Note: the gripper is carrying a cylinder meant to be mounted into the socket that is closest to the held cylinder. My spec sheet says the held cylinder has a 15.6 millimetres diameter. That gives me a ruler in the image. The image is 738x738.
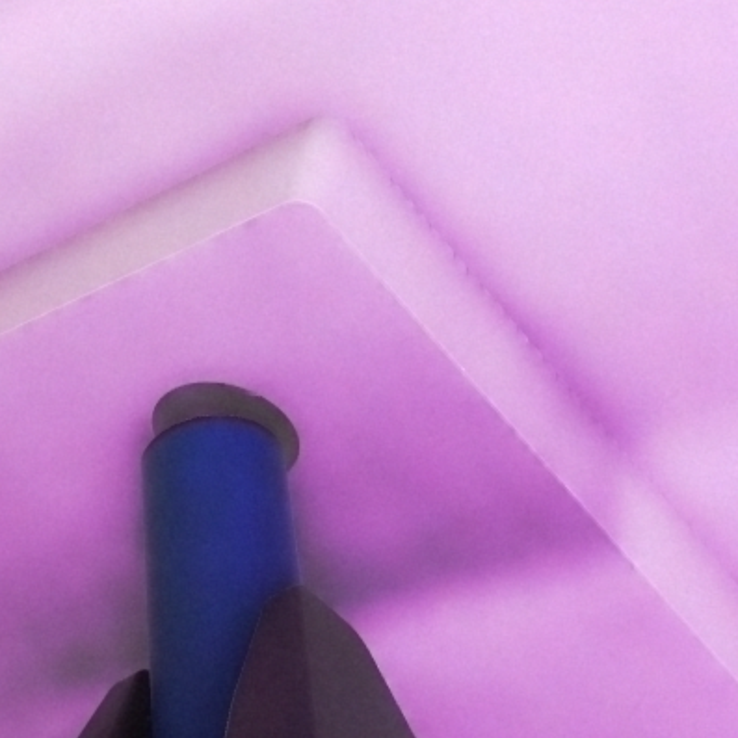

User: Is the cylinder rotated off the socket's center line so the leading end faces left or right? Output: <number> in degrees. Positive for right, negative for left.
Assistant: -17
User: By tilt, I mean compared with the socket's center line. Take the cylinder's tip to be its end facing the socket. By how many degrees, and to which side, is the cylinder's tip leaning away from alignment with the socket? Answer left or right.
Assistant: 17 degrees, left
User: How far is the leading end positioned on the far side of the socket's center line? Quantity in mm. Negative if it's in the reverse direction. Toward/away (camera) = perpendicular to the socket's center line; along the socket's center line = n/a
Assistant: -3
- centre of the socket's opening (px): (224, 435)
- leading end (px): (212, 459)
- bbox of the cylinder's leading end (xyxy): [140, 411, 283, 505]
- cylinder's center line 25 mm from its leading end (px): (230, 664)
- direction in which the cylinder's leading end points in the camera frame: [-0.10, -0.61, 0.79]
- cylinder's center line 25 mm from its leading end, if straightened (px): (150, 661)
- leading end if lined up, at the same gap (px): (212, 476)
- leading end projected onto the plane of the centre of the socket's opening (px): (224, 418)
